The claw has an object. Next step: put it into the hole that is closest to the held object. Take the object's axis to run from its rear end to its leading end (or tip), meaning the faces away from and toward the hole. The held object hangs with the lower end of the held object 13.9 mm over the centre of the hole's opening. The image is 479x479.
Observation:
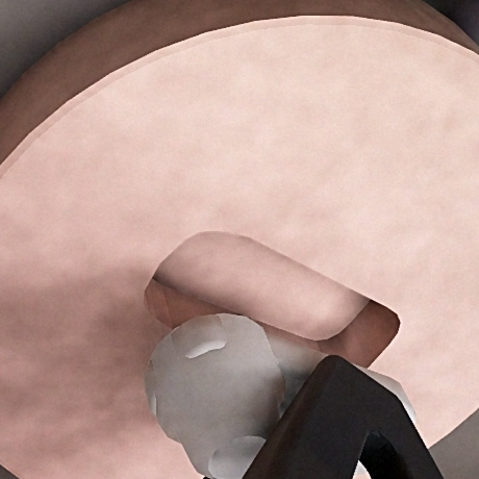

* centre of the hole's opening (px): (277, 312)
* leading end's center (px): (277, 379)
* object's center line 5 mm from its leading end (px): (286, 403)
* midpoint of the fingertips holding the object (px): (321, 410)
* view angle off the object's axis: 51 degrees
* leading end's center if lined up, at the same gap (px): (300, 372)
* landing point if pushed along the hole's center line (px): (255, 318)

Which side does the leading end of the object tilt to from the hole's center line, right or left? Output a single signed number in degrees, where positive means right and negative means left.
-1

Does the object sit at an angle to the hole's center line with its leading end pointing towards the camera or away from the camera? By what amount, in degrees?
towards, 2 degrees

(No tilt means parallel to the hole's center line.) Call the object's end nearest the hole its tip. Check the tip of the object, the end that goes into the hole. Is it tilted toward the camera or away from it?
Toward the camera

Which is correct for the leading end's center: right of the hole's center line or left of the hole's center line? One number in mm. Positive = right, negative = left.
-3.9

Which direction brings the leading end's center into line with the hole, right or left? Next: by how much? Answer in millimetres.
right, 3.9 mm
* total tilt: 2 degrees
